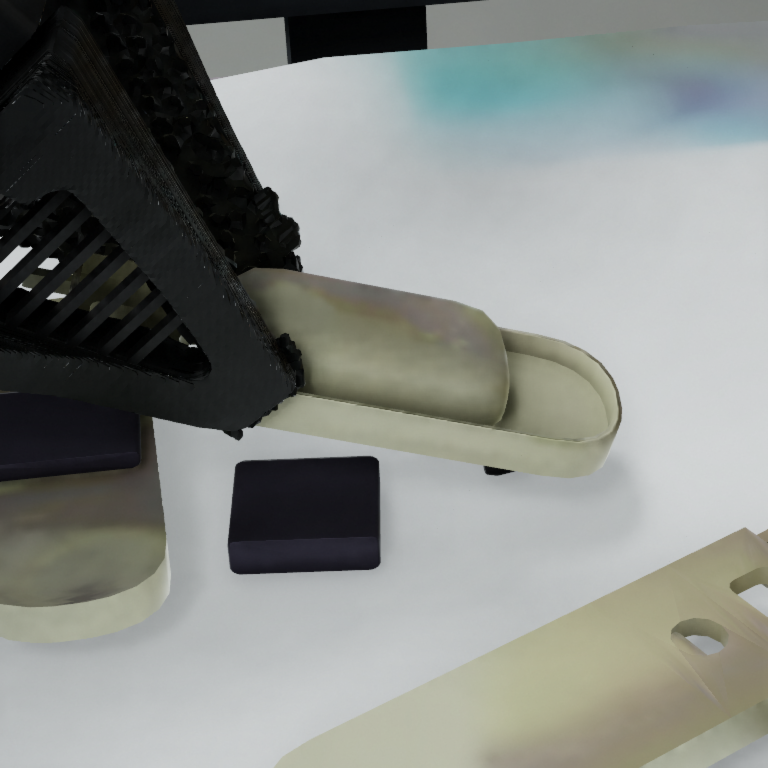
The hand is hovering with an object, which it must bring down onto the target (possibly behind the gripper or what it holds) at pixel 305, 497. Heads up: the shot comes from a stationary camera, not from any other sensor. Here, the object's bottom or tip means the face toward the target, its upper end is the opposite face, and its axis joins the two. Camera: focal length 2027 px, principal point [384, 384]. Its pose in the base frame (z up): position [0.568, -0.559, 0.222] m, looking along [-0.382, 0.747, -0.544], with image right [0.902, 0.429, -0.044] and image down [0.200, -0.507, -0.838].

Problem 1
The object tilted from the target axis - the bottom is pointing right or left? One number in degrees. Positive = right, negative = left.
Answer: -15.6
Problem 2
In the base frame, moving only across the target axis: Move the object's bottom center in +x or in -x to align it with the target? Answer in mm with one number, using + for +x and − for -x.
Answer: 0
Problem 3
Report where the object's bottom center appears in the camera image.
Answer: [317, 380]
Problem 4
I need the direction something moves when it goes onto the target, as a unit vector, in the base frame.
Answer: [0.00, 0.00, -1.00]
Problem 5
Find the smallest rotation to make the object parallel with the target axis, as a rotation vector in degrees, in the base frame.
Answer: [5, -15, 0]
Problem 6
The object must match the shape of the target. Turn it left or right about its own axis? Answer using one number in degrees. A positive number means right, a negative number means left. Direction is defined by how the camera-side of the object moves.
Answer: -1.3
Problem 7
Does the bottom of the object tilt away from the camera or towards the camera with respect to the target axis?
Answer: away
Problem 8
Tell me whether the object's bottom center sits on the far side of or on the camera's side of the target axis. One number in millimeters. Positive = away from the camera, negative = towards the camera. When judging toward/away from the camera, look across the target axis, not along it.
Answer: 7
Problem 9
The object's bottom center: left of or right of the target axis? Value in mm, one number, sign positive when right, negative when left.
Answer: 4
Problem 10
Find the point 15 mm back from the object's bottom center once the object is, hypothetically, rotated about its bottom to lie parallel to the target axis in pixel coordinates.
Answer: [311, 307]
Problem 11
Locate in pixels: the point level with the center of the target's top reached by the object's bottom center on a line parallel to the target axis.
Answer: [324, 473]
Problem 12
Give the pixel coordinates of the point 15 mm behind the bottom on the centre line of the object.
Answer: [335, 311]
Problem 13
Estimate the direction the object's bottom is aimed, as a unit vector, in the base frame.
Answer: [-0.26, -0.09, -0.96]
